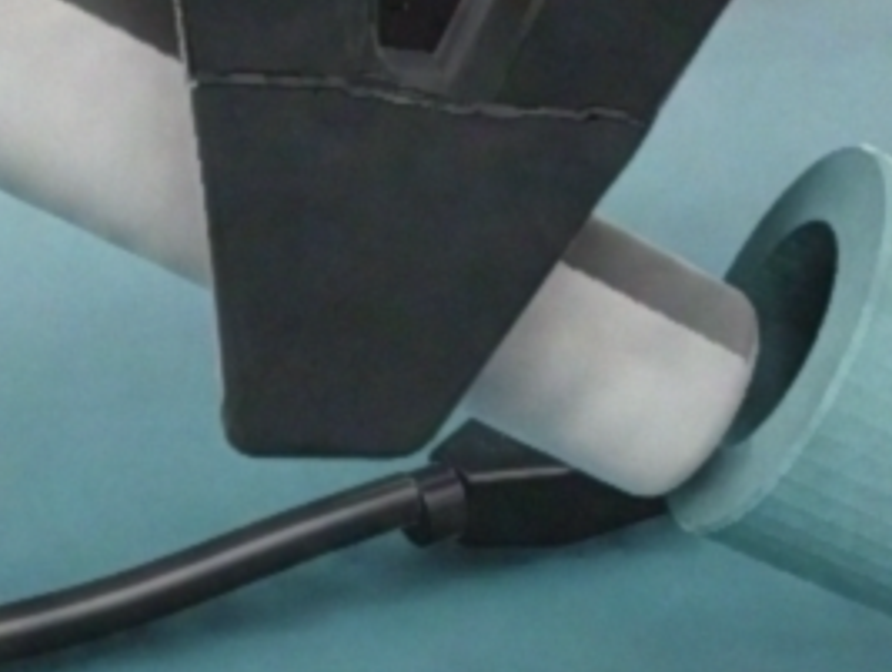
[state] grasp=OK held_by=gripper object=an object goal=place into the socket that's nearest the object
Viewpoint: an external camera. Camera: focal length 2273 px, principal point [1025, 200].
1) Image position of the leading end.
[703, 400]
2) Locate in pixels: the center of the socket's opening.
[769, 332]
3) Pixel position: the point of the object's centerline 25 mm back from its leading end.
[388, 238]
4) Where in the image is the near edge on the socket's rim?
[812, 349]
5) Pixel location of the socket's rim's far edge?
[730, 316]
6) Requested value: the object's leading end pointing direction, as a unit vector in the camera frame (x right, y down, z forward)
[0.77, 0.46, 0.44]
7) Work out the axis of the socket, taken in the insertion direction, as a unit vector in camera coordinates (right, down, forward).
[0.80, 0.43, 0.41]
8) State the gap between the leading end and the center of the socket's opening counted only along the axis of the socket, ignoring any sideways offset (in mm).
1.3
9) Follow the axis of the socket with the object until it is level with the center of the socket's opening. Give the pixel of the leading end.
[719, 407]
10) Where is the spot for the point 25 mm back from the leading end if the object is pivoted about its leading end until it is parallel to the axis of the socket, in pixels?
[378, 252]
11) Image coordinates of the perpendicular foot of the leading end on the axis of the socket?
[753, 324]
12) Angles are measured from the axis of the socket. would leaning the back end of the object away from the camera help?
yes
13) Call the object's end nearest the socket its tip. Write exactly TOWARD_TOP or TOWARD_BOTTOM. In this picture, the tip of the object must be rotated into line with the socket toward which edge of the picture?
TOWARD_TOP
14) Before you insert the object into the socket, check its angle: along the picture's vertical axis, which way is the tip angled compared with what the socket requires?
Down
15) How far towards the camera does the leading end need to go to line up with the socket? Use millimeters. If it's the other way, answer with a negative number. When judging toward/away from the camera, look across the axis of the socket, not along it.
2.6
